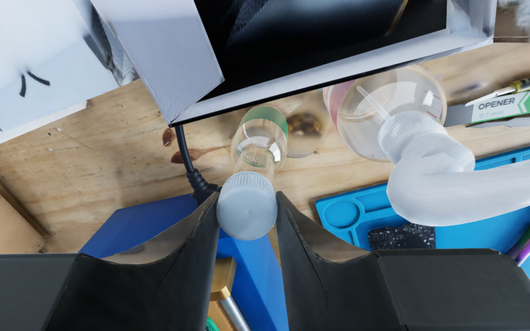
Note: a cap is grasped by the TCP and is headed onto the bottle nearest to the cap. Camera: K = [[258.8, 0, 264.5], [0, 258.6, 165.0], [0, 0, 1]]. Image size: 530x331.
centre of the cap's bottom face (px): [247, 196]
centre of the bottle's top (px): [252, 178]
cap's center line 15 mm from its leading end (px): [247, 207]
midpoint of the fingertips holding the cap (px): [247, 189]
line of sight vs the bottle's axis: 32.9°
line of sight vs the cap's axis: 22.5°
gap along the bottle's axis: 18.6 mm
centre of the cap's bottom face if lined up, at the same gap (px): [248, 195]
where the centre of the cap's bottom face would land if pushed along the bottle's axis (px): [251, 179]
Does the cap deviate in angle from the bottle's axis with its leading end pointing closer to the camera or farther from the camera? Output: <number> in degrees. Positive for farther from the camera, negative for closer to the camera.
14.8
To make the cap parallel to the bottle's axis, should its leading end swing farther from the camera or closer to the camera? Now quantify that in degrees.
14.8° closer
